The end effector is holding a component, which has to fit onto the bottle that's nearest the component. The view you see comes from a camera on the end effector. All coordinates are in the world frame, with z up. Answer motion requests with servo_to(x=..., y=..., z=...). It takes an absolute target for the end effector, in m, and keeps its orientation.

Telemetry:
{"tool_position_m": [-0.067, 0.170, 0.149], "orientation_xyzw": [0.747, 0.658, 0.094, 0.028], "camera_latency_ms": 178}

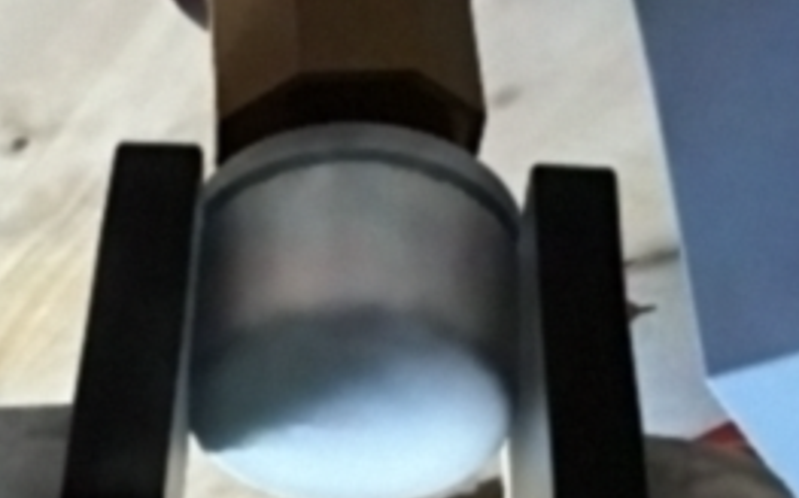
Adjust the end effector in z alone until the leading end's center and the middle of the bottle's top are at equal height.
servo_to(x=-0.067, y=0.170, z=0.144)
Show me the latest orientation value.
[0.747, 0.658, 0.094, 0.028]
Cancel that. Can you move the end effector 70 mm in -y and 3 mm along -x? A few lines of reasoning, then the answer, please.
Now at [-0.067, 0.170, 0.149]
Move by [-0.003, -0.070, 0.000]
x: -0.067 - 0.003 = -0.070
y: 0.170 - 0.070 = 0.100
z: 0.149 + 0.000 = 0.149
Answer: servo_to(x=-0.070, y=0.100, z=0.149)
